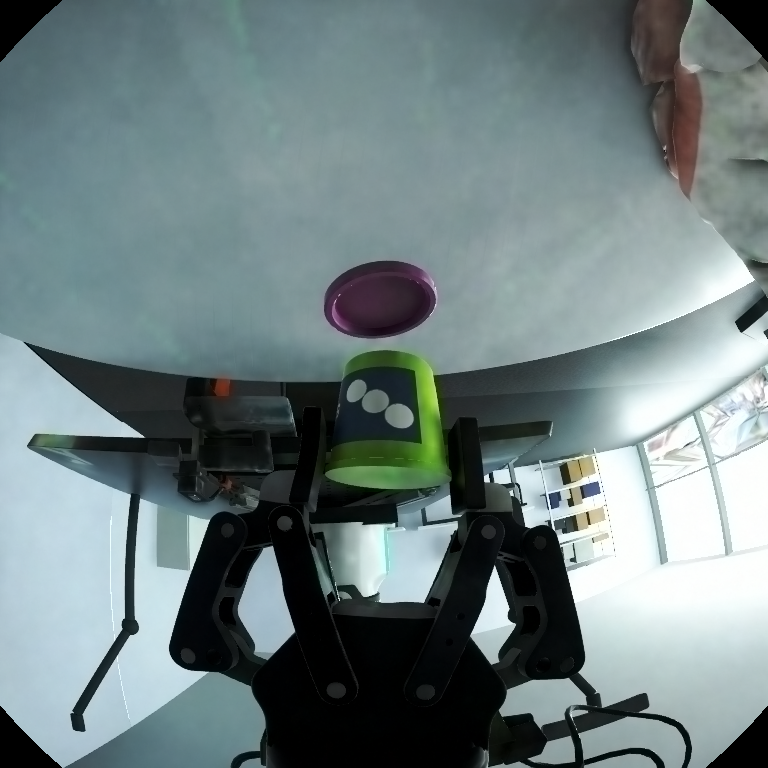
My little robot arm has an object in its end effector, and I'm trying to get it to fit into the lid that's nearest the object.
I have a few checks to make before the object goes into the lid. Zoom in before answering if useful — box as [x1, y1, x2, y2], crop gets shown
[220, 240, 540, 560]
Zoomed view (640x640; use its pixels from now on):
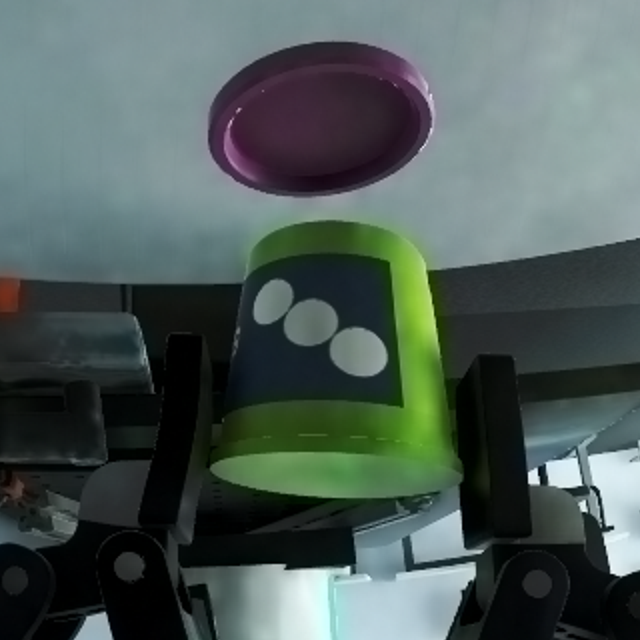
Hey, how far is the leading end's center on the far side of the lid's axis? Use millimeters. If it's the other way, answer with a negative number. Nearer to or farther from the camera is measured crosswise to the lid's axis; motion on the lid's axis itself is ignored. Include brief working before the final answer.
Leading end at [336, 263], lid at [323, 138]
Gap along the axis ≈ 26.4 mm
Pushed straight in, it lands at [324, 164]
Its miss has a component of 25.3 px away from the camera
Scale that way ≈ 2.65 px/mm
Offset = 25.3 / 2.65 = 9.5 mm
So: 9.5
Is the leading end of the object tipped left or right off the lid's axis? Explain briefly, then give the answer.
Leading end at [336, 263]
30 mm back along its center line: [330, 397]
If it were straight, that would be at [352, 397]
The difference has a component of 22.2 px left
At about 5.1 px/mm, that's 22.2 / 5.1 = 4.4 mm
Its rear end leans asin(4.4 / 30) = 8° that way, so its leading end points right
So: right
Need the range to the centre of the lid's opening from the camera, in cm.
15.4 cm
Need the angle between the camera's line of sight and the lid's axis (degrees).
52
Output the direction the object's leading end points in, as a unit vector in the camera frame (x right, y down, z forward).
[0.04, -0.89, 0.45]
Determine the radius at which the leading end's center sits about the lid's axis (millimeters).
9.5
